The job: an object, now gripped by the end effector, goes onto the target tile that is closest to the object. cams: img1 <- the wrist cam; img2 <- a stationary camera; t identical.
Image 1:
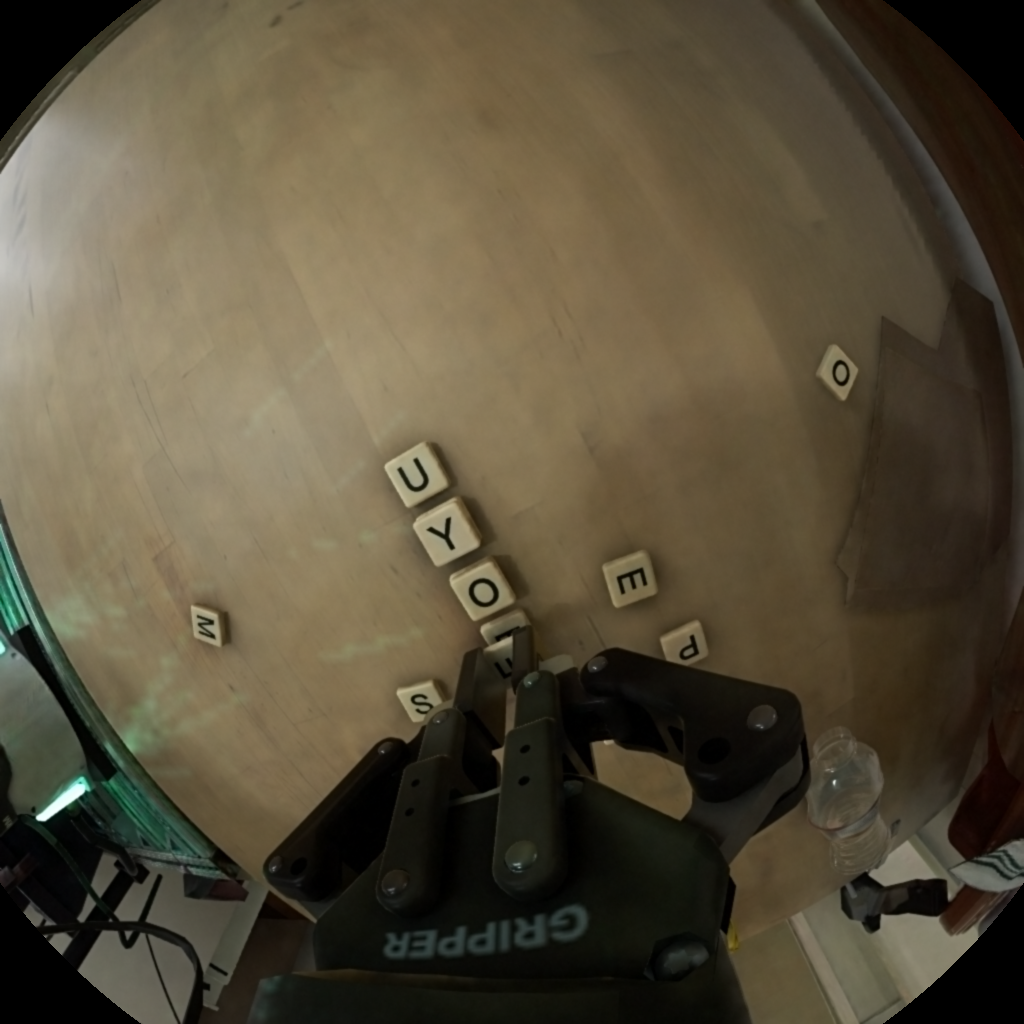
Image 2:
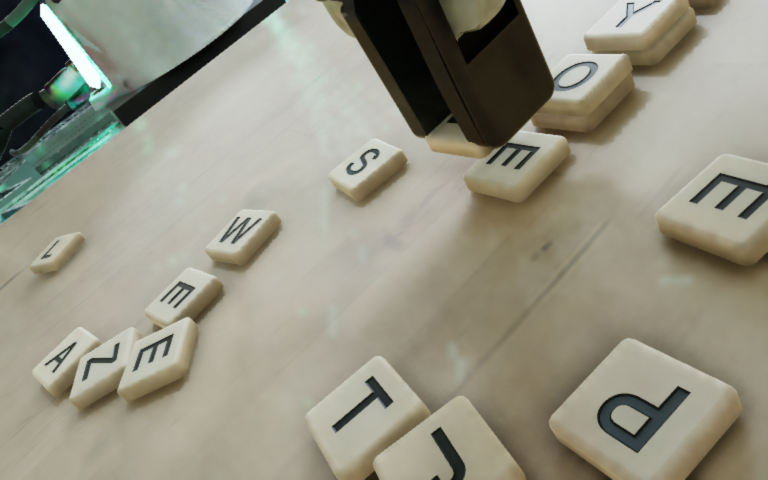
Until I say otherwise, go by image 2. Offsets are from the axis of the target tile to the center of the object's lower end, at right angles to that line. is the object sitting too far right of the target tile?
no
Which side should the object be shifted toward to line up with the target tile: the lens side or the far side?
the far side
